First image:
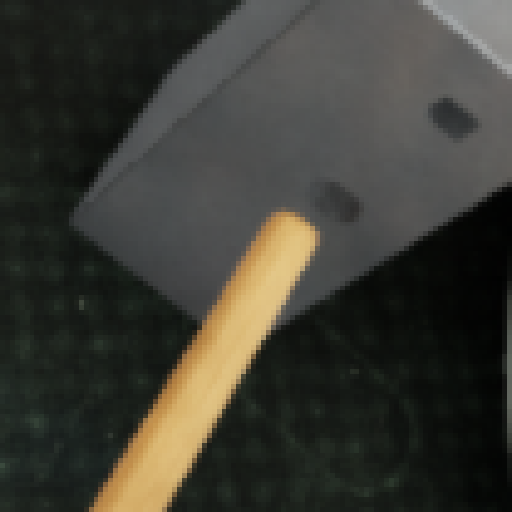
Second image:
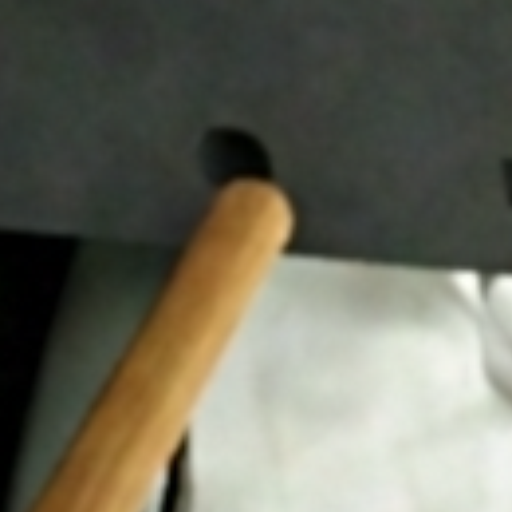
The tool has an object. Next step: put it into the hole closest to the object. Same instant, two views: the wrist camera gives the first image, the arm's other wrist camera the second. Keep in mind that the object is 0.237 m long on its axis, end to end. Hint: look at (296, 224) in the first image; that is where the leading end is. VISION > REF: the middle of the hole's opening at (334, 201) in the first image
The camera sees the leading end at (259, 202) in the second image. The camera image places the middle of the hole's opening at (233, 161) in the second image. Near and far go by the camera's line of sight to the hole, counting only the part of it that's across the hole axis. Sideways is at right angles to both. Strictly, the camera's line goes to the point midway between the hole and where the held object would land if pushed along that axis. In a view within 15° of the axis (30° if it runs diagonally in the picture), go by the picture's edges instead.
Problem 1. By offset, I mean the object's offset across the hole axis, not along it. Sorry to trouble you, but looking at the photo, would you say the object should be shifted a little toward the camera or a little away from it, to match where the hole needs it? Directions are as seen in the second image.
away

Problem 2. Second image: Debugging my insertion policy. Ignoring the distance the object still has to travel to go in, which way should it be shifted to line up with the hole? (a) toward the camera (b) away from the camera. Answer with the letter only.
b

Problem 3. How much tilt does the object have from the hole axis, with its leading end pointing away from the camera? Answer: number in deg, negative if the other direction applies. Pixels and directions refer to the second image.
0

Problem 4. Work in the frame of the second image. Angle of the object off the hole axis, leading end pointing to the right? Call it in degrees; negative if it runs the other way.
-1

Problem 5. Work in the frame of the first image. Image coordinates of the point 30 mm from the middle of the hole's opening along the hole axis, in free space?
(198, 428)

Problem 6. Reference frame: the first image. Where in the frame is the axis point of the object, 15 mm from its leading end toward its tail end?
(227, 341)

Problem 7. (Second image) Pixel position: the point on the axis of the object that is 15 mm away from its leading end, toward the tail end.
(180, 342)

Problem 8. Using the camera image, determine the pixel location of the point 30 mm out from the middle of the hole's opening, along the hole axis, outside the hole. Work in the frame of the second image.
(69, 431)

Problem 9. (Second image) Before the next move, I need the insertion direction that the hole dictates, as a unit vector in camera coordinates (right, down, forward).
[0.40, -0.51, 0.77]

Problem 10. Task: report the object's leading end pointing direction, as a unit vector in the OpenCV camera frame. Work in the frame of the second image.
[0.39, -0.51, 0.76]

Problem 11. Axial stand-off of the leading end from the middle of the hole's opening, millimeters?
9 mm

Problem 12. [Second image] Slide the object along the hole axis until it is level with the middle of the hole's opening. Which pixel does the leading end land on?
(303, 127)

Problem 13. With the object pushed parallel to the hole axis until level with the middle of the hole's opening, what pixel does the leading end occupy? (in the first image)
(336, 158)
